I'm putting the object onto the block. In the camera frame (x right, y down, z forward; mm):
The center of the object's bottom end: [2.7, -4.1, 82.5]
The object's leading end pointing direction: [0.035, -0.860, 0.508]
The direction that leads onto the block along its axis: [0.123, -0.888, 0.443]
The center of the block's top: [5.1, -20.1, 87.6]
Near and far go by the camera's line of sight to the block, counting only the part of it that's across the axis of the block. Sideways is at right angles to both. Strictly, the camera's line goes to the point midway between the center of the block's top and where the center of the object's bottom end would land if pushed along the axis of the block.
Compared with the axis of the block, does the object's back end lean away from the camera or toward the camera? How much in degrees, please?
4.2° toward

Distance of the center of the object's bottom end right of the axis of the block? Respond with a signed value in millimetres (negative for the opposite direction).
-0.3

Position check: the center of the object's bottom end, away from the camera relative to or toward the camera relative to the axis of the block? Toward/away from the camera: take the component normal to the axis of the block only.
away

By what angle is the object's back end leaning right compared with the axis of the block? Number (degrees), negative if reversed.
4.9
